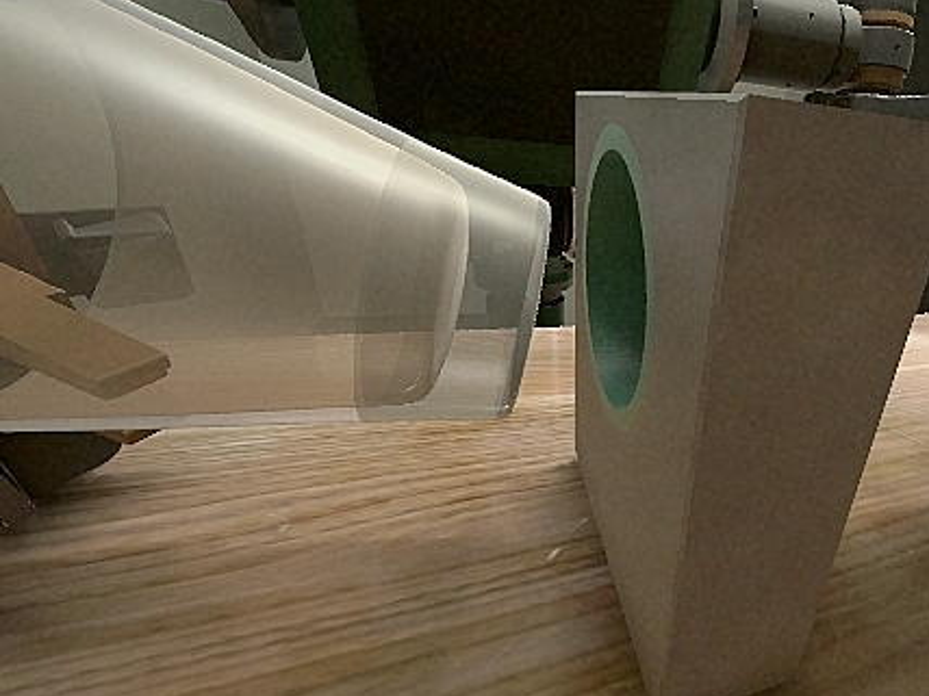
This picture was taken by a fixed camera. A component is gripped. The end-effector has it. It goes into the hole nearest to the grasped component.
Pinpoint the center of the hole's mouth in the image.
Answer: (609, 285)
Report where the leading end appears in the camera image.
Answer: (528, 312)
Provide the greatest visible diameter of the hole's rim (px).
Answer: 262
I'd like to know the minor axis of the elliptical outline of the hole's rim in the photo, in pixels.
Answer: 60
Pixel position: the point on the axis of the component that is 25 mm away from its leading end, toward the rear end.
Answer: (425, 290)
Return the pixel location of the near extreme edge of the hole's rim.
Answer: (646, 281)
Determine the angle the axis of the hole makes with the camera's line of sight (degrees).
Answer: 77
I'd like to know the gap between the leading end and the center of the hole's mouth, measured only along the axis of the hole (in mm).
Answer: 21.5
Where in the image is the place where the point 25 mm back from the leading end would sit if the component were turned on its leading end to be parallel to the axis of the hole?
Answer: (424, 314)
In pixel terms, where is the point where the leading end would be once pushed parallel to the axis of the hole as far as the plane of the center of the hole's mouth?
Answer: (606, 310)
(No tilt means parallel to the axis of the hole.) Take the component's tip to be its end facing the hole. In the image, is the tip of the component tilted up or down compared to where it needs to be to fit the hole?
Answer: down
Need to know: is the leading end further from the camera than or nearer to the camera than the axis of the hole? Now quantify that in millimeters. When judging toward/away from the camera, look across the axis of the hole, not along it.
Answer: Hard to tell from this view: probably between 2.0 mm nearer and 10.0 mm further. A closer look or another angle would help.
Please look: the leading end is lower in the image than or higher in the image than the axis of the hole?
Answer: lower
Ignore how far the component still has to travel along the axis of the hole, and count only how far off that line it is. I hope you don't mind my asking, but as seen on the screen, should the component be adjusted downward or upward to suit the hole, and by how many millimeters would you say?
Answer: Upward, 6.8 mm
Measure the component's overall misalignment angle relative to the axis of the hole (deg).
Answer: 14
